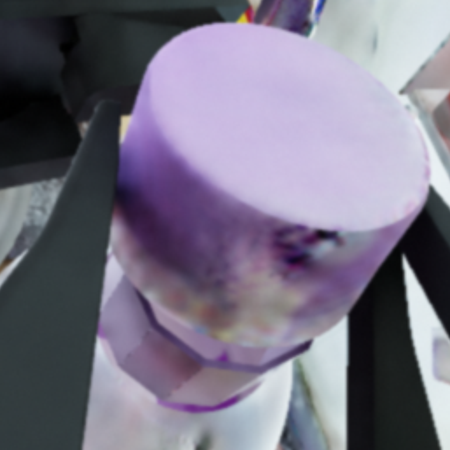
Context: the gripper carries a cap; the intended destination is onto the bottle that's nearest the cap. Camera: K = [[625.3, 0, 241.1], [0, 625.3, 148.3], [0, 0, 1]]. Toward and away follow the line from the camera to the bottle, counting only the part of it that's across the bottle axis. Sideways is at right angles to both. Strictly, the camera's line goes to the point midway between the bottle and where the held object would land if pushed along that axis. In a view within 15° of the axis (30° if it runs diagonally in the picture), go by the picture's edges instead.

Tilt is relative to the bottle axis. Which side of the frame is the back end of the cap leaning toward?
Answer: Left
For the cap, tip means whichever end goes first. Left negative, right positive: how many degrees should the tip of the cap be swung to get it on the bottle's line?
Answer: -9°
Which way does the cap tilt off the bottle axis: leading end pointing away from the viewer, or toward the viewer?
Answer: toward
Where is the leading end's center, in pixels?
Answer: (239, 223)
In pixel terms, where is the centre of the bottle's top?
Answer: (235, 262)
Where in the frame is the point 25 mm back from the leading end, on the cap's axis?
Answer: (290, 123)
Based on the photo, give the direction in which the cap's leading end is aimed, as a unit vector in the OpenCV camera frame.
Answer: [-0.32, 0.69, 0.65]
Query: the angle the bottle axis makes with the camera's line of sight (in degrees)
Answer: 33°
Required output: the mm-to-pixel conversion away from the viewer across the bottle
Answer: 4.4
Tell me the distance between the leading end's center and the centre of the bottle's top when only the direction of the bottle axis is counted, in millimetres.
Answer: 11.4 mm
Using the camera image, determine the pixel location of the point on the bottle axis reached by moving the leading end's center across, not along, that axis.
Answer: (258, 236)
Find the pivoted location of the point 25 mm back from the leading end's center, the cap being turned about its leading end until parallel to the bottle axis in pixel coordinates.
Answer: (301, 147)
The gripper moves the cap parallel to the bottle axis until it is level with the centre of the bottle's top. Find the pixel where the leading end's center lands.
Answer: (217, 249)
